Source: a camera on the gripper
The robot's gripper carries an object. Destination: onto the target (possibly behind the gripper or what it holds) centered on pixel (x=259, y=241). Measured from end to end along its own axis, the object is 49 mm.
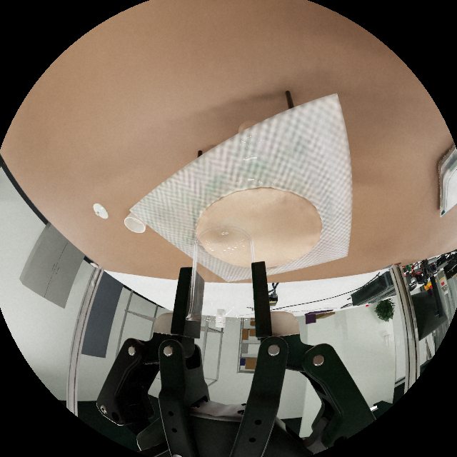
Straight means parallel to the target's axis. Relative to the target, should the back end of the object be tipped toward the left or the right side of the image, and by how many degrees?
Toward the left side, 5 degrees
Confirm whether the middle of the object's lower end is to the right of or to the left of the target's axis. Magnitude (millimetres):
23 mm left
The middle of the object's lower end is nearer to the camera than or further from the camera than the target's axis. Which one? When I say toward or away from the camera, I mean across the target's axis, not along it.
nearer
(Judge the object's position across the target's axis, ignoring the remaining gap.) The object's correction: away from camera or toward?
Away from the camera.
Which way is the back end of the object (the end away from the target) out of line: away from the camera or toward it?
Away from the camera
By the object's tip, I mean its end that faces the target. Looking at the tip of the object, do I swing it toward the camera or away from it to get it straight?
Away
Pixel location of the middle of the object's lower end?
(224, 236)
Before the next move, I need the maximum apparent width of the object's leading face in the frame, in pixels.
50
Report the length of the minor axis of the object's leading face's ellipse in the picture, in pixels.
25
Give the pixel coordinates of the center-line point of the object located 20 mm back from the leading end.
(224, 268)
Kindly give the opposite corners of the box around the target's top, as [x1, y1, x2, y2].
[197, 190, 322, 268]
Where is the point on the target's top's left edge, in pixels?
(196, 238)
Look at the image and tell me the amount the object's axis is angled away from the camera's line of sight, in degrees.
60
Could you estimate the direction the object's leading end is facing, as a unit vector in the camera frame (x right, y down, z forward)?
[-0.01, -0.84, 0.54]
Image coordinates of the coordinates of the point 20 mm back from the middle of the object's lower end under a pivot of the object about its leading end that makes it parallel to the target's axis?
(220, 266)
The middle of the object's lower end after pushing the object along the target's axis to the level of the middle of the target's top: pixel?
(224, 231)
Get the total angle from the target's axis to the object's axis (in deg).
9
